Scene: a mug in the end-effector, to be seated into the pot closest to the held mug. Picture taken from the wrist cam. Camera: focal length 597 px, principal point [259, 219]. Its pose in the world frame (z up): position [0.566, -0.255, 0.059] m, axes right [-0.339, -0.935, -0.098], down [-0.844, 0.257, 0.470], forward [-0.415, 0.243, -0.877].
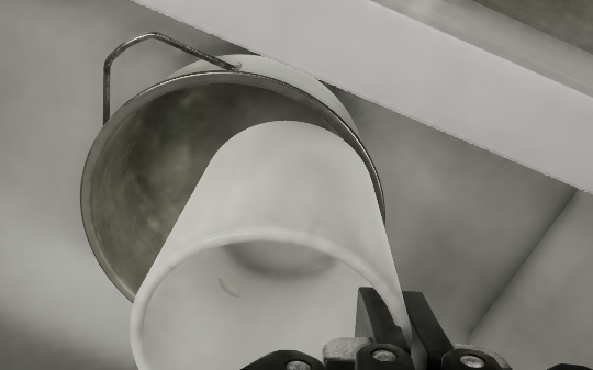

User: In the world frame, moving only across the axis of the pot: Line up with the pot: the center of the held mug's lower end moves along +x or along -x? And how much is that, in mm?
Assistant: -x, 4 mm
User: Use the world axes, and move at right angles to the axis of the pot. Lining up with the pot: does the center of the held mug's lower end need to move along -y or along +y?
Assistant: +y
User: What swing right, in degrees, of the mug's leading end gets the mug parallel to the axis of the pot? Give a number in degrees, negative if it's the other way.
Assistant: 0
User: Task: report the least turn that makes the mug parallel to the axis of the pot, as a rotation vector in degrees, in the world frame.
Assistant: [0, 1, 0]
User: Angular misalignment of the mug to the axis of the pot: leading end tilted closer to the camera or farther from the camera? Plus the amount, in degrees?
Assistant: closer, 1°
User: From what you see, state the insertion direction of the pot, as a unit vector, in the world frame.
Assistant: [0.00, 0.00, -1.00]
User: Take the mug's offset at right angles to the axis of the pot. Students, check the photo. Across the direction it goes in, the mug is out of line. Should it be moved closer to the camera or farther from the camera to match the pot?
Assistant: Farther
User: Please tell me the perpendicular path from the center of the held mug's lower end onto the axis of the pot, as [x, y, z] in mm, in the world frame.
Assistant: [-4.4, 25.6, 0.0]
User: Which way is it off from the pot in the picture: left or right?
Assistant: Right
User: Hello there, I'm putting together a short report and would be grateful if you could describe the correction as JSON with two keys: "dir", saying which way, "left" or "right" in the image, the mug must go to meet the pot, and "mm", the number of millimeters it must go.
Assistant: {"dir": "left", "mm": 20}
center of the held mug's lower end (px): [286, 202]
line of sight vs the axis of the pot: 30°
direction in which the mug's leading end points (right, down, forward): [0.10, -0.48, 0.87]
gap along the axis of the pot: 4 mm
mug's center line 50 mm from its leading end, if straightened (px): [277, 276]
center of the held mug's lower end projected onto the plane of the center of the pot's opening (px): [287, 197]
